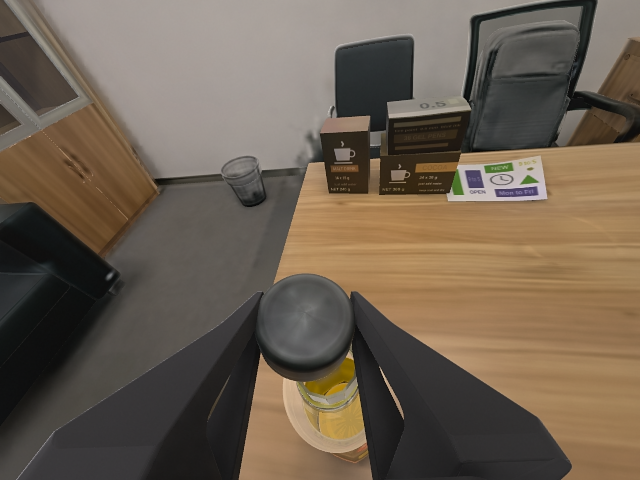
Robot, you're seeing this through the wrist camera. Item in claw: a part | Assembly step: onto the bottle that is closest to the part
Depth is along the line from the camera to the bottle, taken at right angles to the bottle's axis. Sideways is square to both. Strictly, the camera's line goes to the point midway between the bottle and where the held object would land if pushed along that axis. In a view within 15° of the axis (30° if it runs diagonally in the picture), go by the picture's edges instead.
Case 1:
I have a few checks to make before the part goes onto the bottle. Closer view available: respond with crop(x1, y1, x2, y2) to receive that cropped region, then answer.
crop(200, 300, 380, 480)
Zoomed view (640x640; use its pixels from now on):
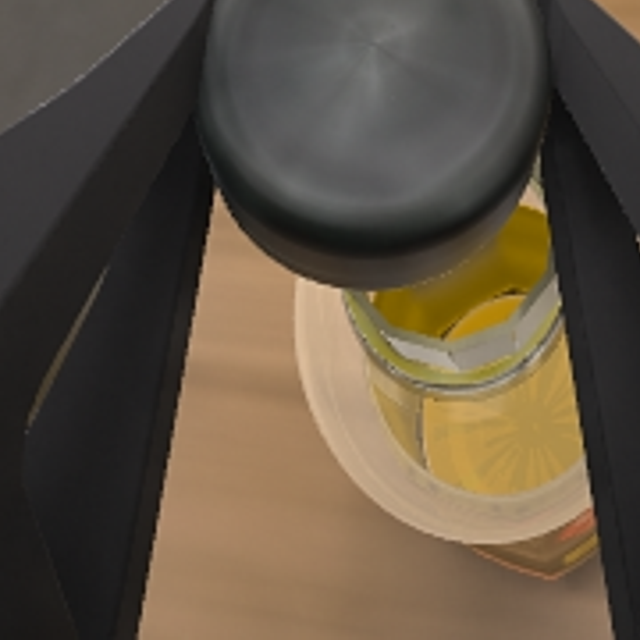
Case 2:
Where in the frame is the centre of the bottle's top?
(446, 216)
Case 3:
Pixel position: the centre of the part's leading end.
(375, 108)
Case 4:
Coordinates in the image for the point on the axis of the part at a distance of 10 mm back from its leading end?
(374, 74)
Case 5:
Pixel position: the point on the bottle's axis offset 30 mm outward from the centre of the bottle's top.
(416, 143)
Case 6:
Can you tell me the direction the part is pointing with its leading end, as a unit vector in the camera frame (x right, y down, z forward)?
[-0.03, 0.67, 0.74]
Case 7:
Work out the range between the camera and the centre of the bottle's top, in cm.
15.2 cm
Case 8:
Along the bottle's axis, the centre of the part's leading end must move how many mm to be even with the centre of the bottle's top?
35 mm
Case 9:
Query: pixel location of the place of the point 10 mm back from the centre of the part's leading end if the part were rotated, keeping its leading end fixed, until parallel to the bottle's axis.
(359, 74)
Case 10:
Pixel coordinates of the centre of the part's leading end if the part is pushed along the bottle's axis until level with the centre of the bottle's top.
(418, 200)
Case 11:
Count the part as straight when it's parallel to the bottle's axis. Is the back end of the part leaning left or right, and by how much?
Right, 9°
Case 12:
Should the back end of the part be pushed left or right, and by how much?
Left, 9°
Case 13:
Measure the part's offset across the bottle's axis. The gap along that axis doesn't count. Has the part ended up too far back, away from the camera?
Yes
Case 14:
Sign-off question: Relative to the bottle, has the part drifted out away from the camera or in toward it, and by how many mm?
Out away from the camera, 4 mm
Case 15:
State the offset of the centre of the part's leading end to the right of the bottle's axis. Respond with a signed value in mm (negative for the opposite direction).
-3
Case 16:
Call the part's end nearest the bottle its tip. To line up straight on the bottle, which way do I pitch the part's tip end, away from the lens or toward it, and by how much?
Toward the lens, 5°
